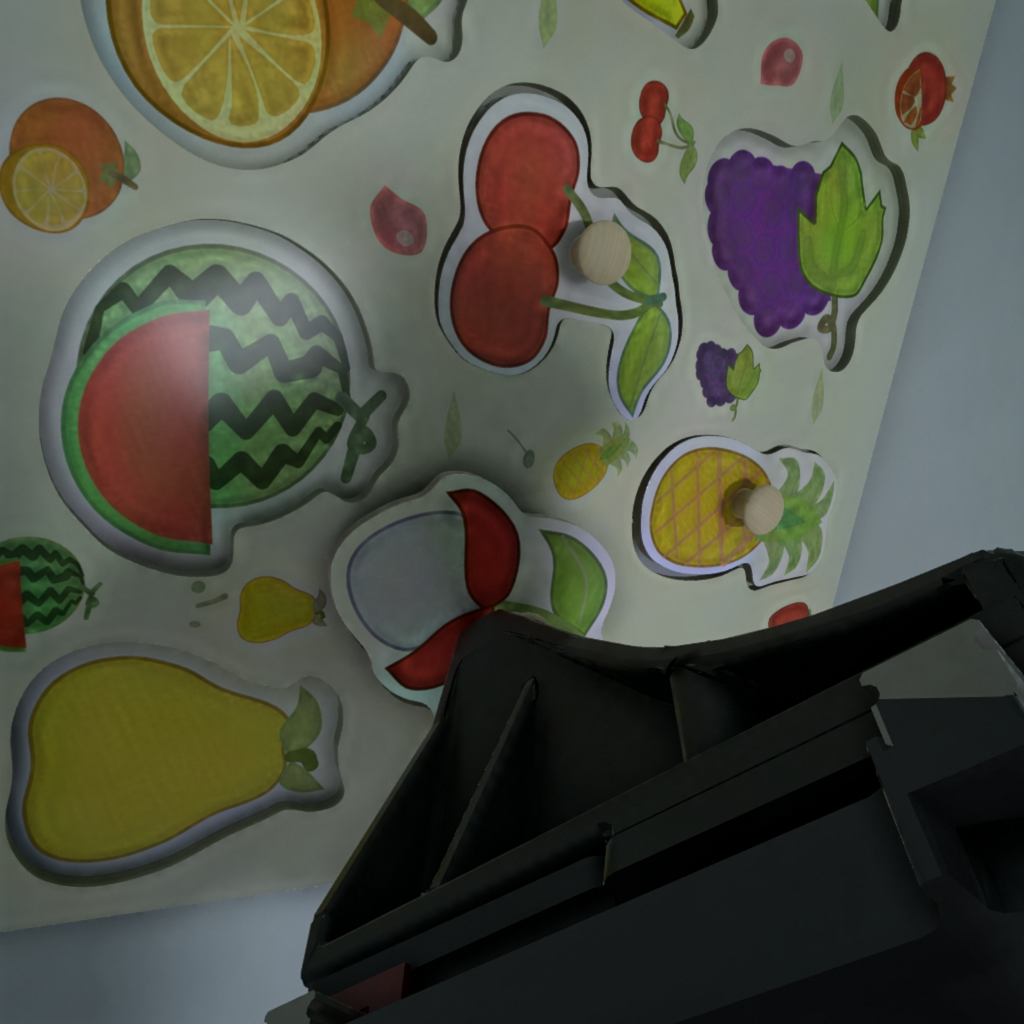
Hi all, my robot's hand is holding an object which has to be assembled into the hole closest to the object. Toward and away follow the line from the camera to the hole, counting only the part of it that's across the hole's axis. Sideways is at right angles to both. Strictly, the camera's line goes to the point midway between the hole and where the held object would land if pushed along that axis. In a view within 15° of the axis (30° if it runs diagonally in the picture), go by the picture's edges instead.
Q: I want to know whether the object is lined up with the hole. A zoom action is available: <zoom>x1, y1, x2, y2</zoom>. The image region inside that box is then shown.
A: <zoom>160, 370, 710, 920</zoom>
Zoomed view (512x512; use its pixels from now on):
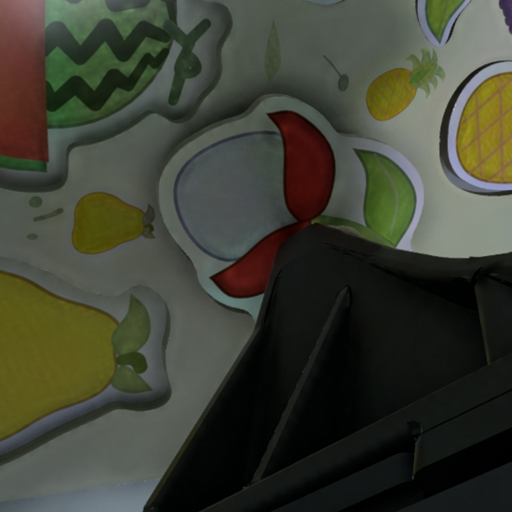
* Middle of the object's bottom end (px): [309, 224]
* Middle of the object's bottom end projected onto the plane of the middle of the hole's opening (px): [297, 215]
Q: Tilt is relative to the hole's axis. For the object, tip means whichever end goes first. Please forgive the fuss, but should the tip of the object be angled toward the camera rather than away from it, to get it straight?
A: Yes
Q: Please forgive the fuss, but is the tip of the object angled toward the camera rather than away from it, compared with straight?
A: No
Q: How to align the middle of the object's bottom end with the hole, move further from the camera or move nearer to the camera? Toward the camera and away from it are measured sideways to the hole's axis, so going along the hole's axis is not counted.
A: Further
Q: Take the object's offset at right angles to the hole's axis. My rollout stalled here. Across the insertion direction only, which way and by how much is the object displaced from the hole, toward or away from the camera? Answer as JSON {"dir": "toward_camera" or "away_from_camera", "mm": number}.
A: {"dir": "toward_camera", "mm": 5.4}
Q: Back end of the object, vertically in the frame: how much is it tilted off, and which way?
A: 4°, down
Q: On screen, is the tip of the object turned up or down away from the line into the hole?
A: up
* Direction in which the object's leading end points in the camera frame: [-0.35, -0.23, 0.91]
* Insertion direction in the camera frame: [-0.47, -0.24, 0.85]
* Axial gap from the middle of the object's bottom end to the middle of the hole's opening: 6.4 mm
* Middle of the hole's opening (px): [310, 229]
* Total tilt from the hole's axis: 8°
